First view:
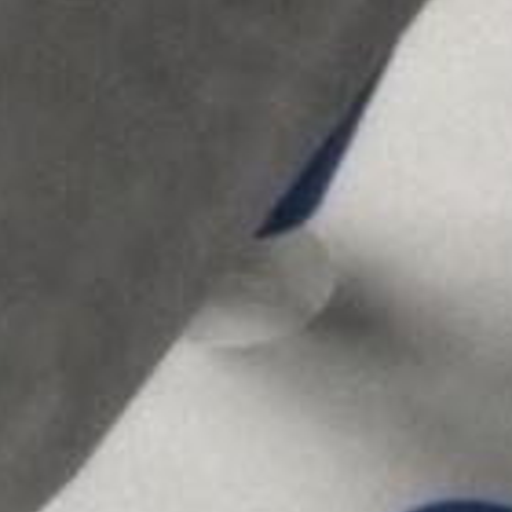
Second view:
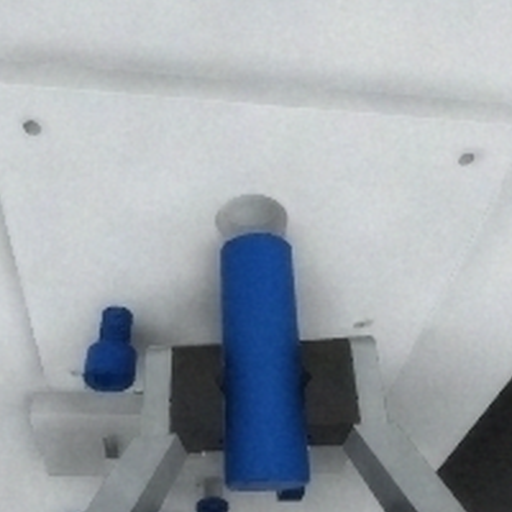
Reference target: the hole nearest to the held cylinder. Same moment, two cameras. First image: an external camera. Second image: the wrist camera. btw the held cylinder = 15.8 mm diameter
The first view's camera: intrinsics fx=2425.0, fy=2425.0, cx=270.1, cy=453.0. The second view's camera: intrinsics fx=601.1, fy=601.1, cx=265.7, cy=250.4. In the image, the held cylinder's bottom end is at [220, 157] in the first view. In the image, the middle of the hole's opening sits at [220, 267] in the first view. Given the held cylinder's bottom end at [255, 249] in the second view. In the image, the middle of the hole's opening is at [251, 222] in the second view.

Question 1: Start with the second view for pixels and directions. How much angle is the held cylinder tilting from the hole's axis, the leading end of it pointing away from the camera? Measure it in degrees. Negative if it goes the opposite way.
-14.9

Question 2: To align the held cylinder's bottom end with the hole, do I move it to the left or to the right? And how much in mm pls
left, 0.6 mm
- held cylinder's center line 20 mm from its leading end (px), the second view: [260, 335]
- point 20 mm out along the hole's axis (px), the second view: [255, 288]
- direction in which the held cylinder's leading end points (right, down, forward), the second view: [-0.05, -0.88, 0.47]
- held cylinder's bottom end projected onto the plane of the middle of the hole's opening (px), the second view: [254, 219]
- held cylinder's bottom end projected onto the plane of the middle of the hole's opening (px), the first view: [213, 259]
